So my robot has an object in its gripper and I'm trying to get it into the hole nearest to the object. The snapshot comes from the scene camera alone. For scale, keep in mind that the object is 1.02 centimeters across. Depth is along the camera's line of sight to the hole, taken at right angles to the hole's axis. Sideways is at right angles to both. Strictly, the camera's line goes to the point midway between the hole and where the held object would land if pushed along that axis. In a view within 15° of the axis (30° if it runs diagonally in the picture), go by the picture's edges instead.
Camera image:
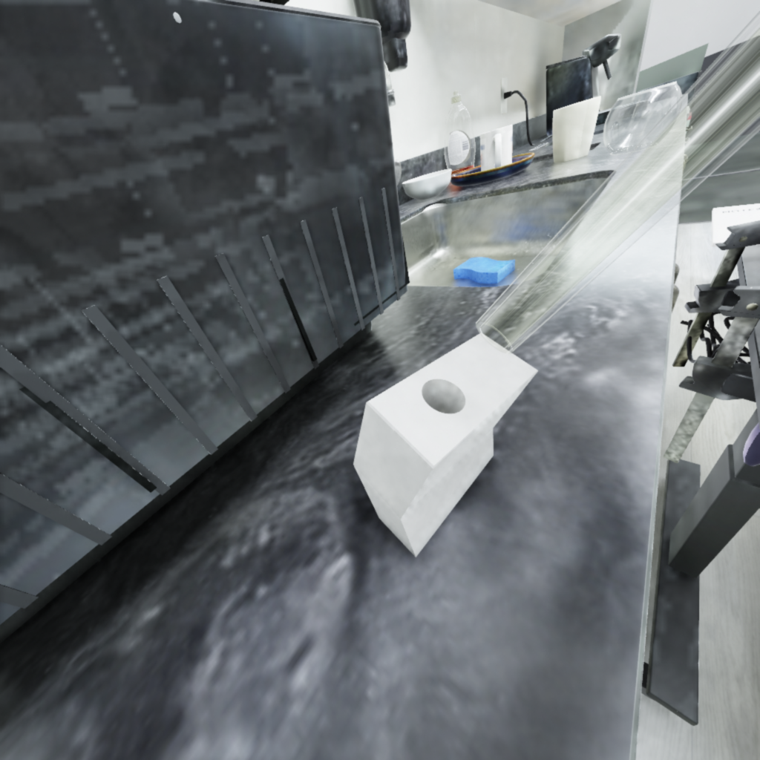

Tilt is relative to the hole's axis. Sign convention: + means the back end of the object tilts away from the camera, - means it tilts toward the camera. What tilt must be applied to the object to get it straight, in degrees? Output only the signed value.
-10

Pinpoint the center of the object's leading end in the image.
(493, 337)

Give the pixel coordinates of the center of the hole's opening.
(443, 395)

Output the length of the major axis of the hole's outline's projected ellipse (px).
46 px

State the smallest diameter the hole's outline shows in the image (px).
32 px

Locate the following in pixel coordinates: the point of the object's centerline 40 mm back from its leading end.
(705, 126)

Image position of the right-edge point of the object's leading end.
(512, 352)

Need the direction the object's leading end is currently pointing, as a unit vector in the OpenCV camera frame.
[-0.47, 0.62, 0.63]

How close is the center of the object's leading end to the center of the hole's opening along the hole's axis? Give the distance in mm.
22.5 mm

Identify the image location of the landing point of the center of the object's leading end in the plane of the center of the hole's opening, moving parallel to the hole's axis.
(457, 400)

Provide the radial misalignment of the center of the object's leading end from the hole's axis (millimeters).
4.1 mm
